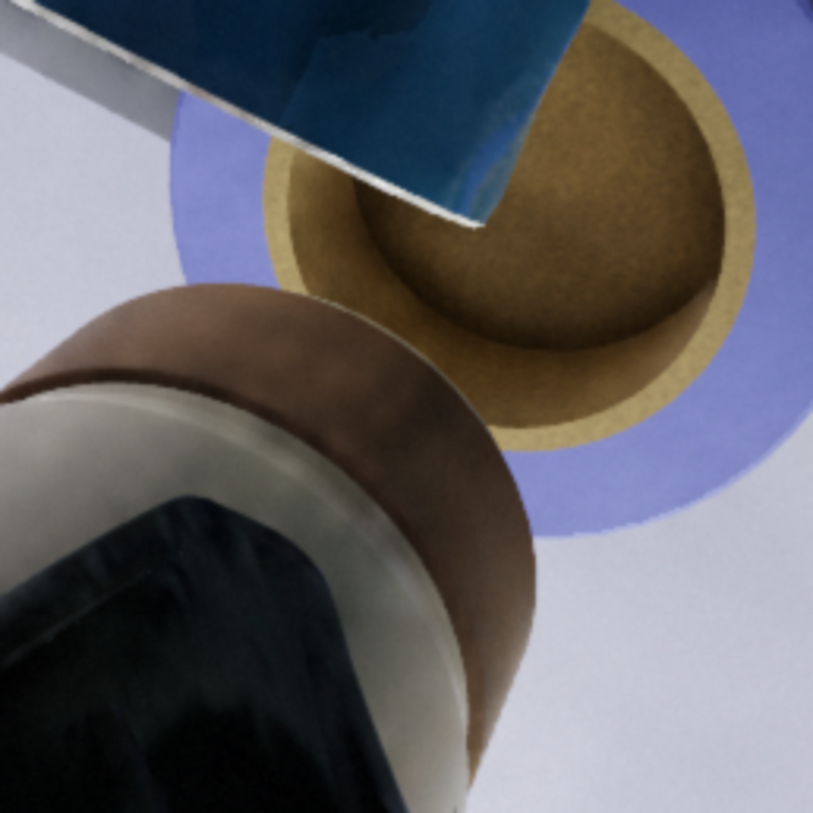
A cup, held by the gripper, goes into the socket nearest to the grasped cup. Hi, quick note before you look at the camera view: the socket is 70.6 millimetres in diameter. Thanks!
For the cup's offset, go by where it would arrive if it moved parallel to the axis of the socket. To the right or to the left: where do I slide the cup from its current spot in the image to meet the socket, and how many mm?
To the right, 5.4 mm

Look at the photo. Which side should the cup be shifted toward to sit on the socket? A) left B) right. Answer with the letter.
B

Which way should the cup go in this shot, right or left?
It should go right.

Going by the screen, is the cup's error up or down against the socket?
The error is down on the screen.

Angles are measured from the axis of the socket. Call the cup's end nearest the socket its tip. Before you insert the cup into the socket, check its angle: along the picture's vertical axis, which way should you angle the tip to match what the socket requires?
Up
